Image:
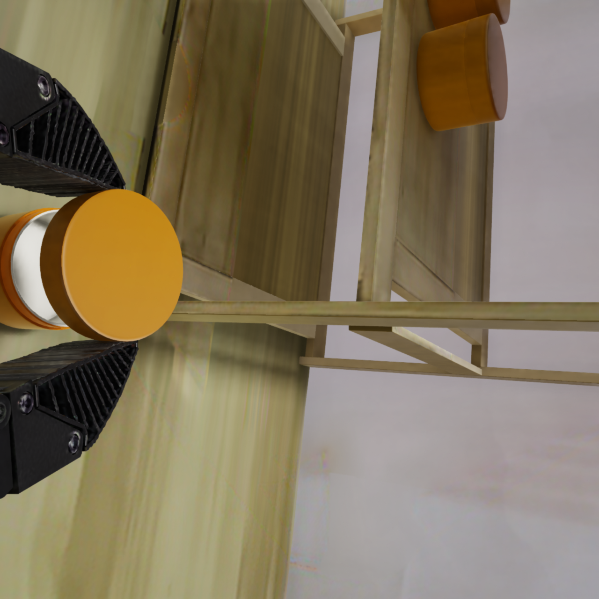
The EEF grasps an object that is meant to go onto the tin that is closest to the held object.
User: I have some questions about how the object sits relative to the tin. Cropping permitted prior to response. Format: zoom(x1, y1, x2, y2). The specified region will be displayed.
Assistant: zoom(0, 160, 270, 430)
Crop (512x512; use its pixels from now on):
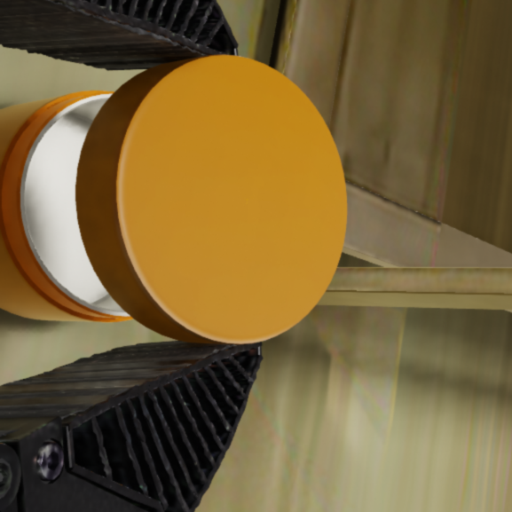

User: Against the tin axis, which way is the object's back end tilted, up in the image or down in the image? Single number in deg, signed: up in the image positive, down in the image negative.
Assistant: -1

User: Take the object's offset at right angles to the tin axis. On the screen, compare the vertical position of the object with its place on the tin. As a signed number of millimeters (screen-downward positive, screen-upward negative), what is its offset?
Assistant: +1 mm

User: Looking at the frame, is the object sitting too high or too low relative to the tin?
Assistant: Too low

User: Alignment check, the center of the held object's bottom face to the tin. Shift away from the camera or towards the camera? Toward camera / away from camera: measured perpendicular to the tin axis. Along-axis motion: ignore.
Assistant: Away

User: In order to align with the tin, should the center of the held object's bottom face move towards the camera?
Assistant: No

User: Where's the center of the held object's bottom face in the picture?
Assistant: [206, 202]

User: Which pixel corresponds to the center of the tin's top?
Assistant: [129, 205]

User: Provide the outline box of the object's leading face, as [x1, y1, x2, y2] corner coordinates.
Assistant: [75, 61, 308, 342]

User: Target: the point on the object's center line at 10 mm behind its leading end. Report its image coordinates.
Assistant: [243, 200]

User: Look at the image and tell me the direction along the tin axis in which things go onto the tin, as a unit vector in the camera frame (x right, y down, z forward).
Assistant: [-0.86, 0.02, 0.52]

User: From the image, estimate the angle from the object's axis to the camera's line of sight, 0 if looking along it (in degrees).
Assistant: 39°

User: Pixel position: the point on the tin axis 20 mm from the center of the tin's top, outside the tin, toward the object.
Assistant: [189, 200]

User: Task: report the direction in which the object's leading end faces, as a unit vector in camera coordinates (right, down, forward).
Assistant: [-0.86, 0.01, 0.52]

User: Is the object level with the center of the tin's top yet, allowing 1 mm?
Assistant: No

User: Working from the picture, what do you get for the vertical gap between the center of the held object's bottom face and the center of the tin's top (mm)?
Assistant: 44 mm

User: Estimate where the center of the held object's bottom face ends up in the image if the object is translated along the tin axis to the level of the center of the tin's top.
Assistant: [67, 213]

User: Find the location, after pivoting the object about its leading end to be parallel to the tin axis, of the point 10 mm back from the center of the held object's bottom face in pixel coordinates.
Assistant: [243, 199]
